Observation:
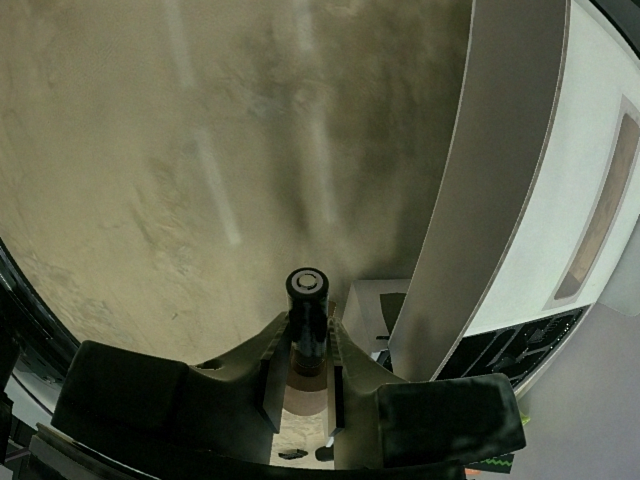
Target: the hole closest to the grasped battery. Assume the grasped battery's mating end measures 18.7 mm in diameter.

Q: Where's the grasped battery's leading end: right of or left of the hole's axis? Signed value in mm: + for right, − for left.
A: -0.2
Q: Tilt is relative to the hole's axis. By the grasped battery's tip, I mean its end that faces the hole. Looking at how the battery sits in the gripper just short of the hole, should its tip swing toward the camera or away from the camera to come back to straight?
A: Its tip should swing 6° toward the camera.
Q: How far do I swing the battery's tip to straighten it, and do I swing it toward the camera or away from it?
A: 6°, toward the camera
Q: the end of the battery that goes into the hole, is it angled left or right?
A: right
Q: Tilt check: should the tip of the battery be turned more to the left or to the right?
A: left
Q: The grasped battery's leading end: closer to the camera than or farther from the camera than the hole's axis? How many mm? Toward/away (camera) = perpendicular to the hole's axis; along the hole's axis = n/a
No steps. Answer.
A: closer, 0.4 mm
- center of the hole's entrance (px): [308, 362]
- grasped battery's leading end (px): [309, 355]
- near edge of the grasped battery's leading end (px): [307, 368]
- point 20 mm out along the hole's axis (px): [311, 343]
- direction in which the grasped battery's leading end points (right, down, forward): [-0.02, 0.78, 0.63]
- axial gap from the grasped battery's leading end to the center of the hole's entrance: 8.7 mm
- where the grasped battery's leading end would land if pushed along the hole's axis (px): [308, 362]
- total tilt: 8°
